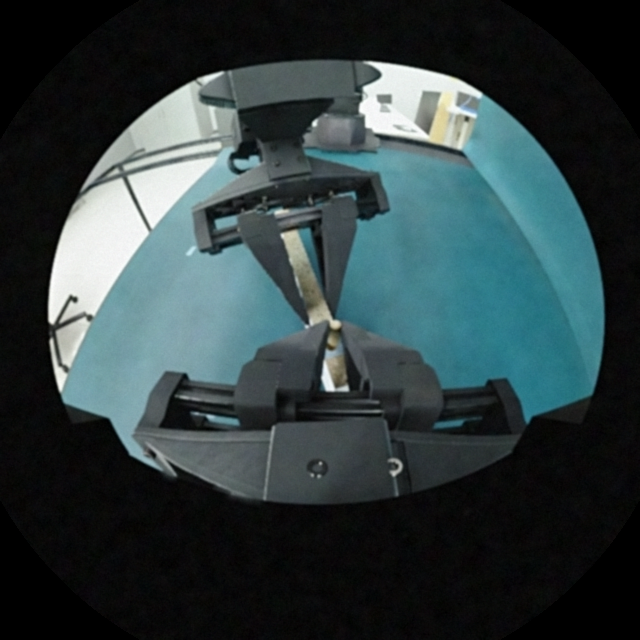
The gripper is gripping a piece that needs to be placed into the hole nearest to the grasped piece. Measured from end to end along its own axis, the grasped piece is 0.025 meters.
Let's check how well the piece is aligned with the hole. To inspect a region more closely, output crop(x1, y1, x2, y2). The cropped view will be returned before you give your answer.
crop(290, 290, 390, 390)
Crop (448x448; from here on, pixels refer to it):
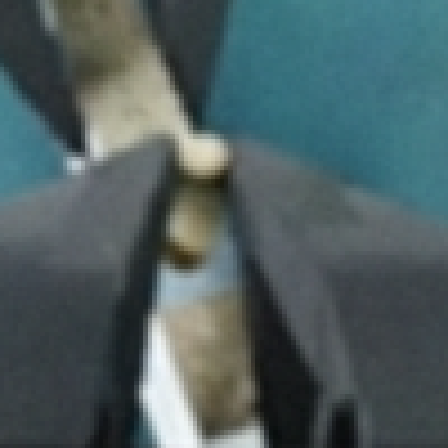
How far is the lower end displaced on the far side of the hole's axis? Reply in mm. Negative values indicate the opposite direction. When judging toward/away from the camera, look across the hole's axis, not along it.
+0.7
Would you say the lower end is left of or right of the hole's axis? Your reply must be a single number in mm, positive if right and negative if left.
+1.8
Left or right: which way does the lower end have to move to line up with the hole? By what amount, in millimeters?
left, 1.8 mm
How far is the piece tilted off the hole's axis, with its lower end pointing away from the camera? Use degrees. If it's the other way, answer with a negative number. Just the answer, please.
+1
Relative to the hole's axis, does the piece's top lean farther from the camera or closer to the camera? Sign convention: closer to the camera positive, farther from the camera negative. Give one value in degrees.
+1
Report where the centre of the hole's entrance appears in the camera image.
[184, 253]
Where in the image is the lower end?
[197, 234]
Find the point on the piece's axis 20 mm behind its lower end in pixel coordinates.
[203, 172]
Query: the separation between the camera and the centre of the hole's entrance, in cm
18.9 cm
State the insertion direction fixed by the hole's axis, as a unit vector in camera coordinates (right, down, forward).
[0.01, 0.54, 0.84]
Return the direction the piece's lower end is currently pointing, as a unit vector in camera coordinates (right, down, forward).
[0.00, 0.53, 0.85]
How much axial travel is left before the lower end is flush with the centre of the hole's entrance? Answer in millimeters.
5.7 mm
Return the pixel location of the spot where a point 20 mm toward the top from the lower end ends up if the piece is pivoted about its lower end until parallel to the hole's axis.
[202, 170]
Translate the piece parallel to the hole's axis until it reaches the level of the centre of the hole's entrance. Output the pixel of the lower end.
[195, 250]
